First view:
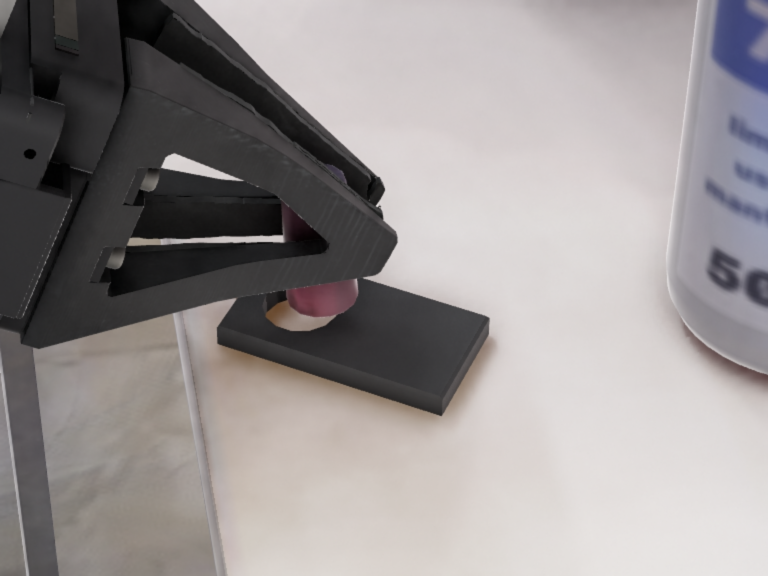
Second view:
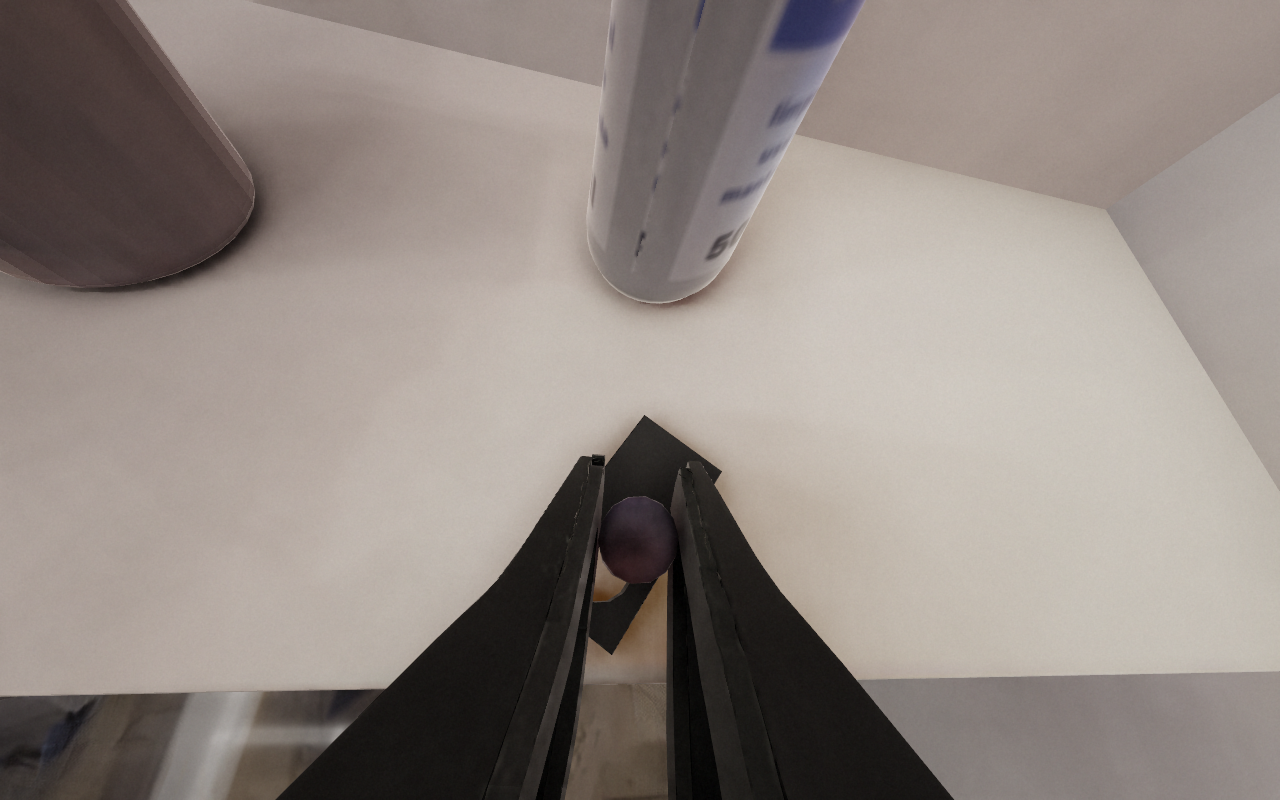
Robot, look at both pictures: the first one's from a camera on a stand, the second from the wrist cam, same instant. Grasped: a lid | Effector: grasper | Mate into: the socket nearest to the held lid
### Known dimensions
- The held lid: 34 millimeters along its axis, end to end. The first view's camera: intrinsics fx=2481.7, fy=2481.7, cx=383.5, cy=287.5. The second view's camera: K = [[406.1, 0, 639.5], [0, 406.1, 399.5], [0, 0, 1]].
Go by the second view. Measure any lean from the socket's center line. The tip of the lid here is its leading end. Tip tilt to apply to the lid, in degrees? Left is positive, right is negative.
+8°
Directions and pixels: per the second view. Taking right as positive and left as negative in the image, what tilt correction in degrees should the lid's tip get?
-8°
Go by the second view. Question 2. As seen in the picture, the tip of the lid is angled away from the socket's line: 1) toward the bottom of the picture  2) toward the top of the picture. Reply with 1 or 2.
2
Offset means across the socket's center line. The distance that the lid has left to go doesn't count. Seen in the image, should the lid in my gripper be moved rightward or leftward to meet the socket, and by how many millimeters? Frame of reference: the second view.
Leftward, 6.5 mm
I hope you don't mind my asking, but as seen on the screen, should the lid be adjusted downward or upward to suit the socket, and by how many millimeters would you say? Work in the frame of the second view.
Downward, 4.0 mm
